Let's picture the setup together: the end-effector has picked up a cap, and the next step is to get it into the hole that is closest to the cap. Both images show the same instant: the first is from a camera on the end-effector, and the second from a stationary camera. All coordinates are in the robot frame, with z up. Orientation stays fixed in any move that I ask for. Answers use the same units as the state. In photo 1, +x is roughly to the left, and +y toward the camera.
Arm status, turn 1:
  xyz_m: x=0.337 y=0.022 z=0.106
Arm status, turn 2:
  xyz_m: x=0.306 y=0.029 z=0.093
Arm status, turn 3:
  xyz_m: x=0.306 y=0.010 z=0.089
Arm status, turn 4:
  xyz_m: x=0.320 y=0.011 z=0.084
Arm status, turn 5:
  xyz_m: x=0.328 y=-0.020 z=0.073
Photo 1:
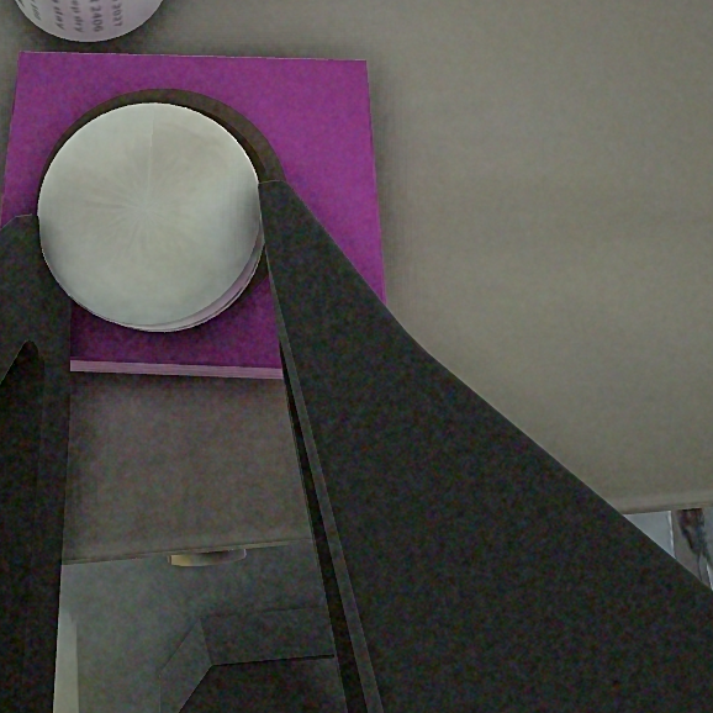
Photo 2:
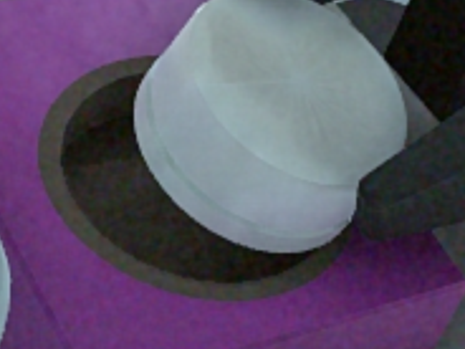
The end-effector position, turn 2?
x=0.306 y=0.029 z=0.093

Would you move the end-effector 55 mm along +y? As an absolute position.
x=0.328 y=0.035 z=0.073

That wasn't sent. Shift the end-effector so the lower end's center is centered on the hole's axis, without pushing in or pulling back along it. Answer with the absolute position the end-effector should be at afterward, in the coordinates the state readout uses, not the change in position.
x=0.328 y=-0.025 z=0.073
